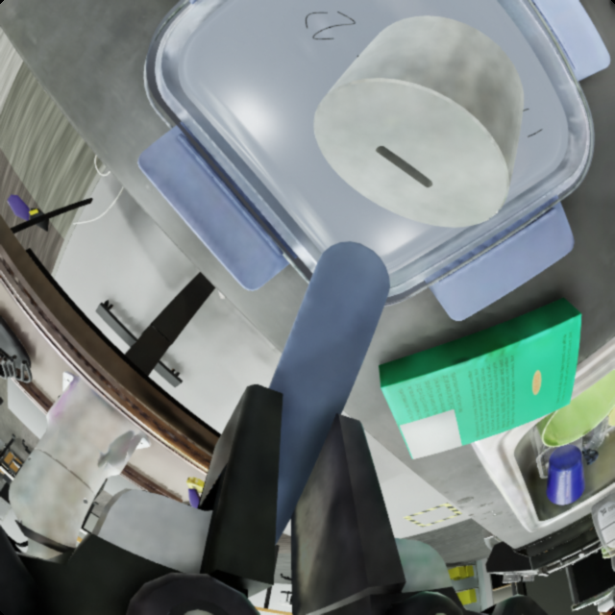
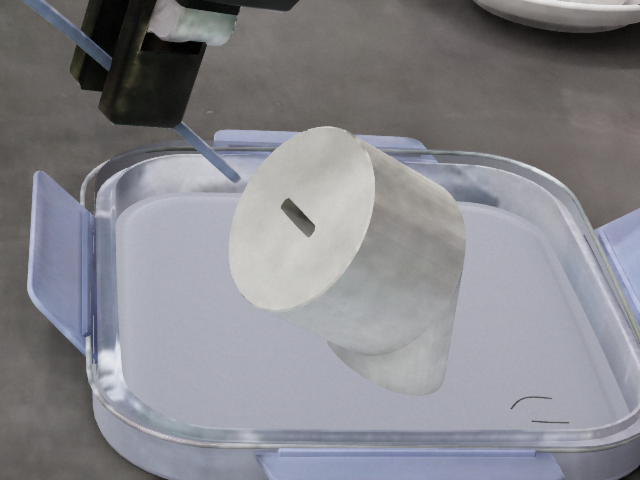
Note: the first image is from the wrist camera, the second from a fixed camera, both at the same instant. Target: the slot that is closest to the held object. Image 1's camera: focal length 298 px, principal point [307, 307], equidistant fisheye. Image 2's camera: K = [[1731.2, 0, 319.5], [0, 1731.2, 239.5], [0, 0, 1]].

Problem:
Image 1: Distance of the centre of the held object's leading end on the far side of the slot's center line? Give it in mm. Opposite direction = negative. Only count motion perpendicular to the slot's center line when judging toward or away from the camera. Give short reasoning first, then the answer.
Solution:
Image 1: leading end at [365, 247], slot at [405, 166]
Image 2: leading end at [232, 174], slot at [297, 217]
Let g be the gap along the axis, d the offset away from image 1's camera, and s the offset to the right in image 1
s ≈ 0.0 mm
In image 1 it looks 20.6 mm out along the axis: 0.8 g + 0.6 d = 20.6
In image 2 it looks -2.1 mm across the axis (down is positive): 1.0 d - 0.04 s = -2.1
Solving: g = 27.3 mm, d = -2.1 mm
Final answer: -2.1
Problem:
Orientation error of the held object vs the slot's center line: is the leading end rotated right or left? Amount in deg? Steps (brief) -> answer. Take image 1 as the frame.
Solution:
Leading end at [365, 247]
30 mm back along its center line: [317, 372]
If it were straight, that would be at [303, 365]
The difference has a component of 15.0 px right
At about 4.73 px/mm, that's 15.0 / 4.73 = 3.2 mm
Its tail end leans asin(3.2 / 30) = 6° that way, so its leading end points left
Final answer: Left, 6°
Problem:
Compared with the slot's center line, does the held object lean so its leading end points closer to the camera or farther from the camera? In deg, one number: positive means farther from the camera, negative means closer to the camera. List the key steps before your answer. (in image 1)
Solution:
If it were straight, the held object would be seen about 70° from end-on
It's seen about 62° from end-on
Its tail end leans 70 - 62 = 8° closer to the camera, so its leading end points farther from the camera
Final answer: +8
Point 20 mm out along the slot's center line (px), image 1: [376, 224]
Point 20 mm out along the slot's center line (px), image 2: [248, 191]
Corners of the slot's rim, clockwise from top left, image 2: [287, 196], [317, 227], [308, 239], [279, 207]
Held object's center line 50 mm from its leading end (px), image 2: [120, 81]
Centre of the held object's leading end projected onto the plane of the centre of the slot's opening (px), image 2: [301, 210]
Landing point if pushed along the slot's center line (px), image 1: [407, 162]
